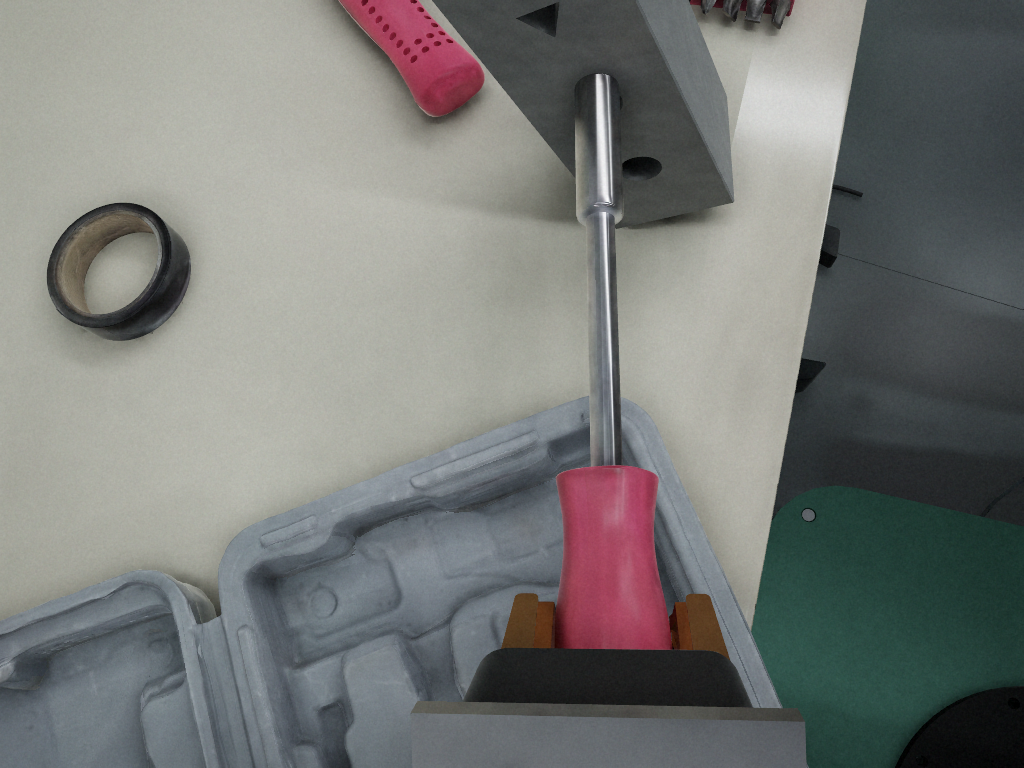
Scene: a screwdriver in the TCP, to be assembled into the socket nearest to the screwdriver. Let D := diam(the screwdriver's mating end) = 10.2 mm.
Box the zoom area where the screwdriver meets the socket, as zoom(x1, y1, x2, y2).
zoom(470, 0, 740, 270)
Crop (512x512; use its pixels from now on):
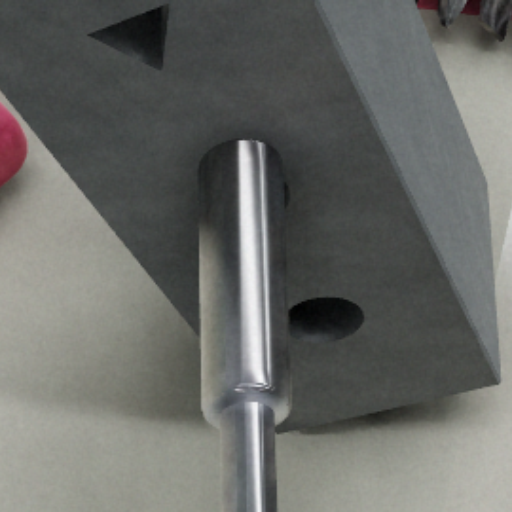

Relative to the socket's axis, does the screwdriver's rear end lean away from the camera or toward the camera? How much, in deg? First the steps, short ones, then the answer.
Leading end at [240, 165]
30 mm back along its center line: [246, 387]
If it were straight, that would be at [242, 388]
The difference has a component of 0.5 px toward the camera
At about 4.6 px/mm, that's 0.5 / 4.6 = 0.1 mm
Its rear end leans asin(0.1 / 30) = 0° that way
So: 0°

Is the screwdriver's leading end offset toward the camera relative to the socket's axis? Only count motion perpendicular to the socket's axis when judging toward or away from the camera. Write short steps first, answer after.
Leading end at [240, 165], socket at [243, 198]
Gap along the axis ≈ 0.2 mm
Pushed straight in, it lands at [240, 164]
Its miss has a component of 34.3 px toward the camera
Scale that way ≈ 5.4 px/mm
Offset = 34.3 / 5.4 = 6.4 mm
So: Yes

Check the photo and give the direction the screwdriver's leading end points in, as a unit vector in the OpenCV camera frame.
[0.01, -0.95, 0.30]

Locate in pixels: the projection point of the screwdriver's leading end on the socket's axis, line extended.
[243, 199]
